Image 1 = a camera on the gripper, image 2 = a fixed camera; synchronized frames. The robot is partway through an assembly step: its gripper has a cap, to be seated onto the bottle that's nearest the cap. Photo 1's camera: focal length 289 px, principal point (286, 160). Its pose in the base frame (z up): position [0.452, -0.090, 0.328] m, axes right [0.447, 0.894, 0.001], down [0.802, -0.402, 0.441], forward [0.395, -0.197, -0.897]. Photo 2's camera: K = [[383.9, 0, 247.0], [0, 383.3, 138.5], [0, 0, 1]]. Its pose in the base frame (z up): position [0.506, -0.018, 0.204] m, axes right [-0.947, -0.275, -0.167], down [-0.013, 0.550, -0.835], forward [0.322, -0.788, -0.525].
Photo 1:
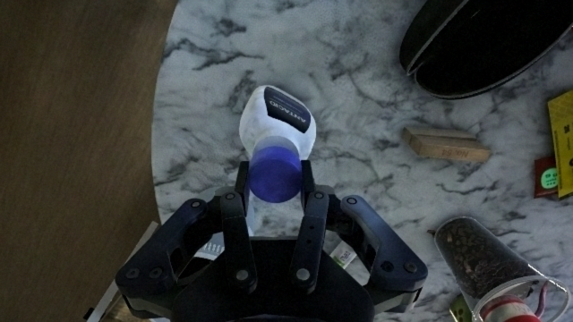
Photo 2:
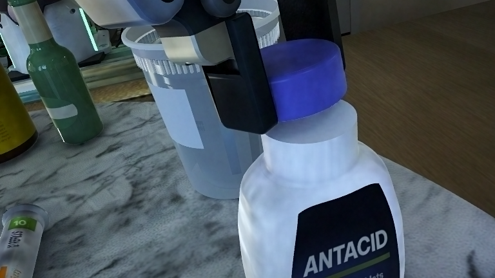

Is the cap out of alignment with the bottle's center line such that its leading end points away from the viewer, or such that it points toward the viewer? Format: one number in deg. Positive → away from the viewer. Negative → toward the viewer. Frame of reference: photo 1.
-5
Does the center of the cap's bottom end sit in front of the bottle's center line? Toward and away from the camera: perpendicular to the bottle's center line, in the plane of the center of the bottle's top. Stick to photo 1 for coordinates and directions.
No
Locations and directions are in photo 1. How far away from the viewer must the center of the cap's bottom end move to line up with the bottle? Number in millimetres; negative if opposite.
-6.1
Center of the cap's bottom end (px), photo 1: (275, 169)
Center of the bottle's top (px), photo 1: (275, 158)
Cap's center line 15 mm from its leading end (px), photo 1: (275, 181)
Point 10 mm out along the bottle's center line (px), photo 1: (275, 164)
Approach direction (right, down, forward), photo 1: [0.00, -0.44, 0.90]
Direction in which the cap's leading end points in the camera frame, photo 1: [-0.02, -0.52, 0.85]
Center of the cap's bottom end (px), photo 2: (291, 96)
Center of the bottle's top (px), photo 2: (306, 116)
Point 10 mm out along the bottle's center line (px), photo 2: (304, 91)
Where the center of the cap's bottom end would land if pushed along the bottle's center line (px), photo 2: (293, 113)
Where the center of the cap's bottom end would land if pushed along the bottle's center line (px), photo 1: (276, 165)
